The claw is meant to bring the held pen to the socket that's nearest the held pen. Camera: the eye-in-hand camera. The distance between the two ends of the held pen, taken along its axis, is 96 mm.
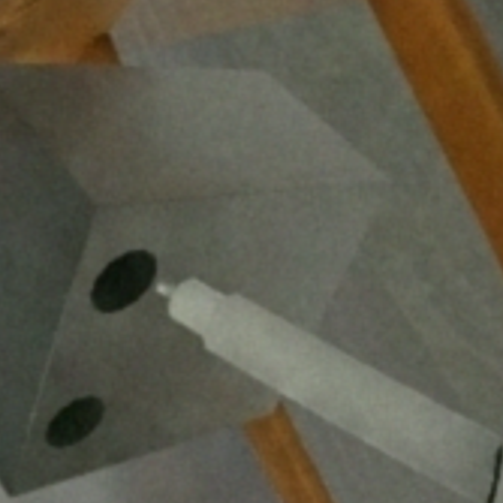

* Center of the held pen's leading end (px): [159, 283]
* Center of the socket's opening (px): [124, 282]
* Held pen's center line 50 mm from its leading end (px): [416, 431]
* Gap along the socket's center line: 8.9 mm
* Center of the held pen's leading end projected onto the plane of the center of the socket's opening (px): [130, 250]

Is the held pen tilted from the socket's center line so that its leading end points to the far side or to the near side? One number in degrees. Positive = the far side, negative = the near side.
1.7

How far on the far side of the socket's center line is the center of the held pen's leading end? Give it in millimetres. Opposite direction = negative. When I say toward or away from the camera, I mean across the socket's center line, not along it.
-5.8

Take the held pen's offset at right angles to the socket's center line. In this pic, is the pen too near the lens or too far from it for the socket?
Too near
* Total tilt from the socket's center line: 14.9 degrees
